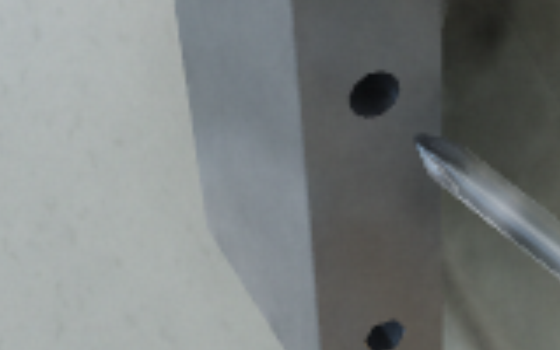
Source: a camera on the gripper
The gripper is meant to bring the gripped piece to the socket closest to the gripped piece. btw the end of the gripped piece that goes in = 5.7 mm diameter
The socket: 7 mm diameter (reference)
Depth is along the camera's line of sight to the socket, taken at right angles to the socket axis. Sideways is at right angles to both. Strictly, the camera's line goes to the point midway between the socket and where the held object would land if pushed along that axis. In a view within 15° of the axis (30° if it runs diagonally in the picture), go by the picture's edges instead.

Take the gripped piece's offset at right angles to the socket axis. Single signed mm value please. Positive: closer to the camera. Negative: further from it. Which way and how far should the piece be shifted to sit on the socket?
7.7
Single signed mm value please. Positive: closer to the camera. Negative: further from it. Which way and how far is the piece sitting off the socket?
-7.7
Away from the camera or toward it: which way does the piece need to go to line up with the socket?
toward
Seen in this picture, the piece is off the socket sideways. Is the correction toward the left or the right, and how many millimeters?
Toward the left, 0.8 mm
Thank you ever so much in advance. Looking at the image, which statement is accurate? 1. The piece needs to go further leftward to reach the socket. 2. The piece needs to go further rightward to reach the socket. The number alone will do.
1
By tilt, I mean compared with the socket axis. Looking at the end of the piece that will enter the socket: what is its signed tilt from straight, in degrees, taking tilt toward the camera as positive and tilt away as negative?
8.2°
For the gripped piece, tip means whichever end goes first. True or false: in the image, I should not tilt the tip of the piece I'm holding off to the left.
True
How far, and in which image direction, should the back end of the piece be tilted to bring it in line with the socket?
10.7° to the left
